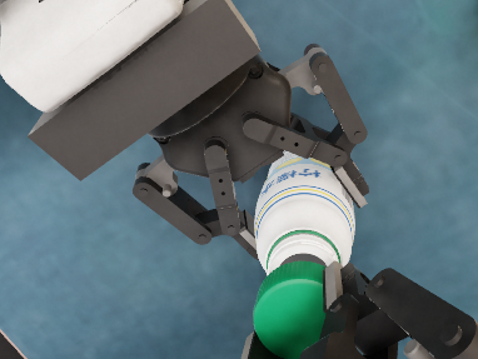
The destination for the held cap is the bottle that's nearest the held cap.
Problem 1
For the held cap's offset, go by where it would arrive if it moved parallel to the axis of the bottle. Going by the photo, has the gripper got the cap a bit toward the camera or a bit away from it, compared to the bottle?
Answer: A bit away from the camera, 6.5 mm.
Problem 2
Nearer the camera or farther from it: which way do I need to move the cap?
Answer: Nearer the camera.
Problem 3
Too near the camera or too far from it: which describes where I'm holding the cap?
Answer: Too far from it.
